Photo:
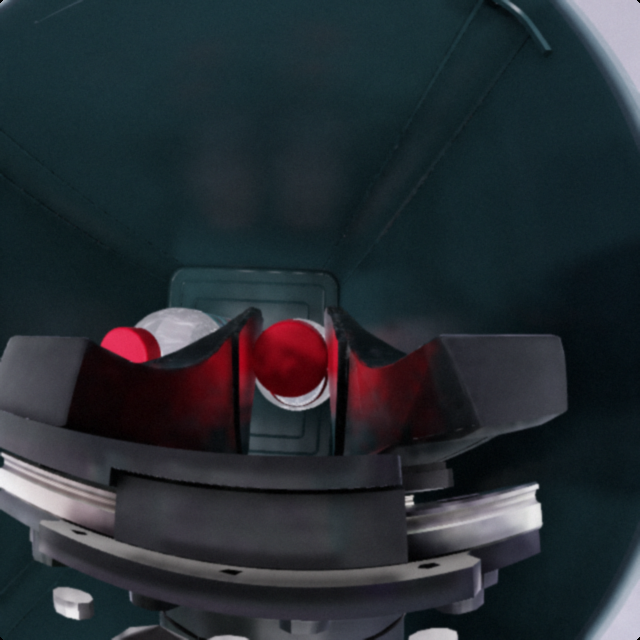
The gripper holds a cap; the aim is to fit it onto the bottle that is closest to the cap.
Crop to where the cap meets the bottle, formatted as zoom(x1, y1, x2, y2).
zoom(200, 270, 400, 470)
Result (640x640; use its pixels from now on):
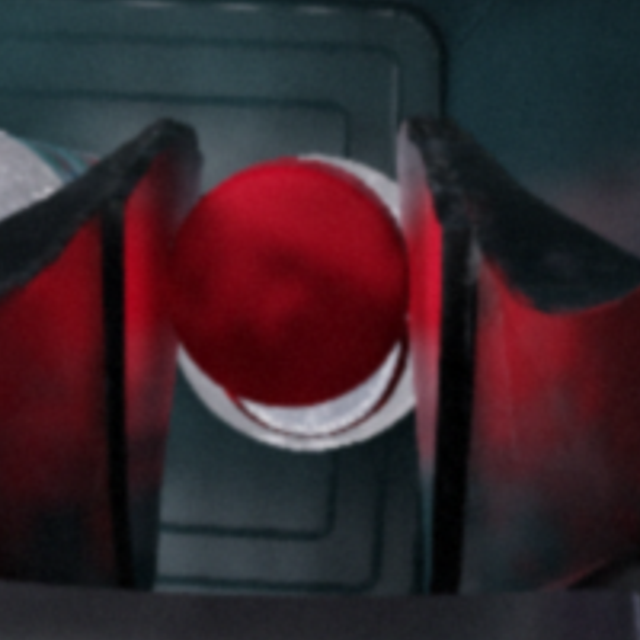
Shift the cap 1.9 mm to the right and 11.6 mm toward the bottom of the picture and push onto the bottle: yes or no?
No. Swing the cap's tail end 4° to the right and 6° toward the top of the picture, pivoting on its leading end. Then make that move, and push it straight on.
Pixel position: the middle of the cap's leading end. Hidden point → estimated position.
(294, 273)
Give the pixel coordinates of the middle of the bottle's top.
(308, 351)
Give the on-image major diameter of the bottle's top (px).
174
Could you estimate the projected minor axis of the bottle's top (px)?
169
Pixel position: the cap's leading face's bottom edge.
(296, 384)
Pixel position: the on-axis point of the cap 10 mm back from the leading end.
(287, 286)
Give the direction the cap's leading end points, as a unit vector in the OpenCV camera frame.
[0.00, -0.06, 1.00]
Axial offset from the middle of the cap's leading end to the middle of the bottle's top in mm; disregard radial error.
Unclear when looking along the axis: roughly 0 to 9 mm. A side view would settle it.
